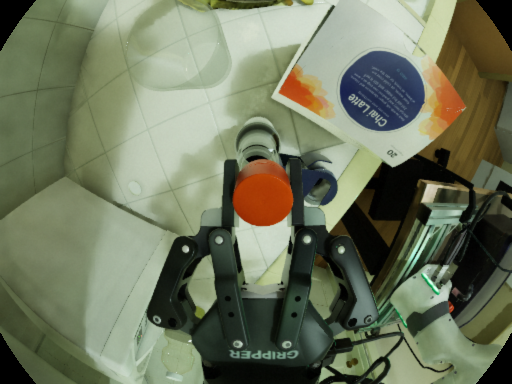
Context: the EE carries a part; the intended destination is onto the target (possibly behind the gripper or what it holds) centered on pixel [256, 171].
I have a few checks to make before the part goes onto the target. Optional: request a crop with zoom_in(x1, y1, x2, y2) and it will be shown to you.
zoom_in(210, 140, 310, 240)
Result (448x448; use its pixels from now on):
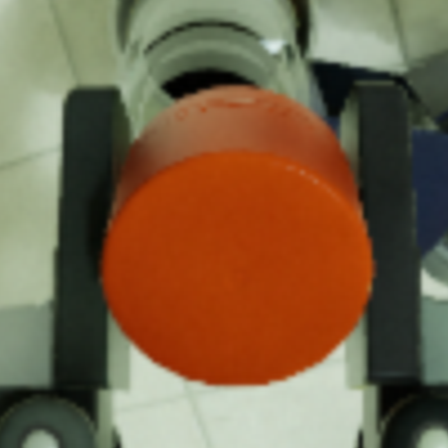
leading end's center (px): (236,197)
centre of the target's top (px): (209,140)
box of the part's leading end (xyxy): [120, 85, 352, 297]
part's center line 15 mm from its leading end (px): (236,249)
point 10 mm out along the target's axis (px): (208,166)
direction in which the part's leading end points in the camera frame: [0.03, -0.46, 0.89]
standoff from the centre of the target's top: 7.5 mm
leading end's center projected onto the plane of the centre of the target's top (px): (235,176)

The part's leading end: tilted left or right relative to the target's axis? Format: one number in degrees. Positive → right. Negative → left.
+0.8

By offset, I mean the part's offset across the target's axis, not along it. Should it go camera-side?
Yes.

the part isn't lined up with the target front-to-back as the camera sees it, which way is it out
back, away from the camera
